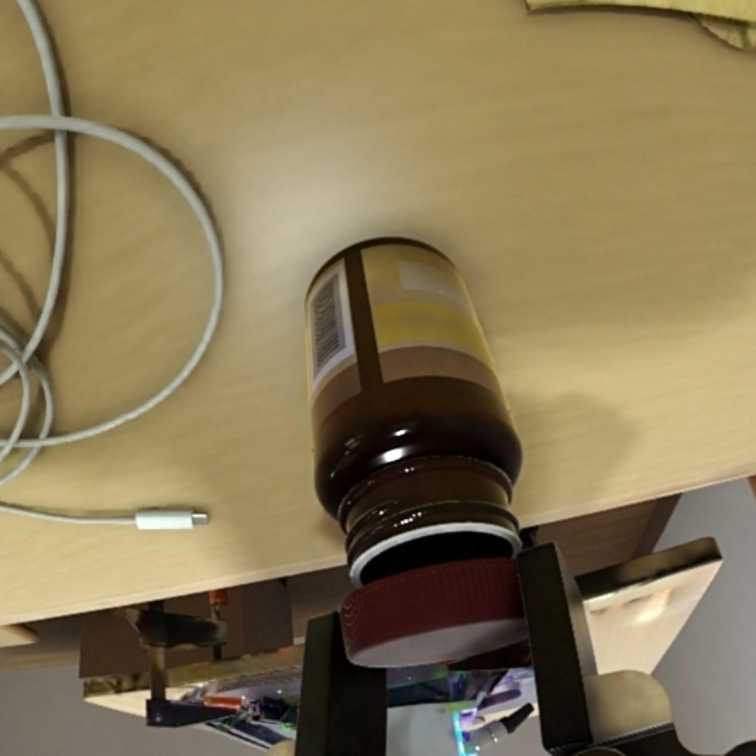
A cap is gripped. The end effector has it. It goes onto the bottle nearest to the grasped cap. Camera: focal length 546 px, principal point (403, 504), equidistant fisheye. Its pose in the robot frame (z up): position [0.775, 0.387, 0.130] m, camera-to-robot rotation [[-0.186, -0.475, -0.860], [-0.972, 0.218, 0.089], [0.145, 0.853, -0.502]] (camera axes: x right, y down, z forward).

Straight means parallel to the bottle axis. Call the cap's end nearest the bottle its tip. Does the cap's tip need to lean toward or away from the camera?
It needs to lean away from the camera.
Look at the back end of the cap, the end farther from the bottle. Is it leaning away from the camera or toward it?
Away
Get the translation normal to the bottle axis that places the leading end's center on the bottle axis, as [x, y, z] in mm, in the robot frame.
[2.2, -0.6, 0.0]
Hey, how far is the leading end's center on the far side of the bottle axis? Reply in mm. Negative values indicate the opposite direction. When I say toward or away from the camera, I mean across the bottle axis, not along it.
2
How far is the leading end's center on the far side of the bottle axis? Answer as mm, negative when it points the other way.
2
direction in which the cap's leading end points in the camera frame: [-0.16, -0.90, 0.42]
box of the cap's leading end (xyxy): [339, 557, 539, 622]
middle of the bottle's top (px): (437, 568)
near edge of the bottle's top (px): (430, 529)
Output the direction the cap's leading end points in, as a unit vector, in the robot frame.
[0.10, 0.00, -1.00]
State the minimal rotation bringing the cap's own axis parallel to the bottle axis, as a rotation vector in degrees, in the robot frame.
[0, 6, 0]
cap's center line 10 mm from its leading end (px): (449, 642)
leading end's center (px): (440, 594)
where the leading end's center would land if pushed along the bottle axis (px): (436, 573)
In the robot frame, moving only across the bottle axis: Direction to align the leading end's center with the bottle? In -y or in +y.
-y
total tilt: 5.5°
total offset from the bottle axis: 2 mm
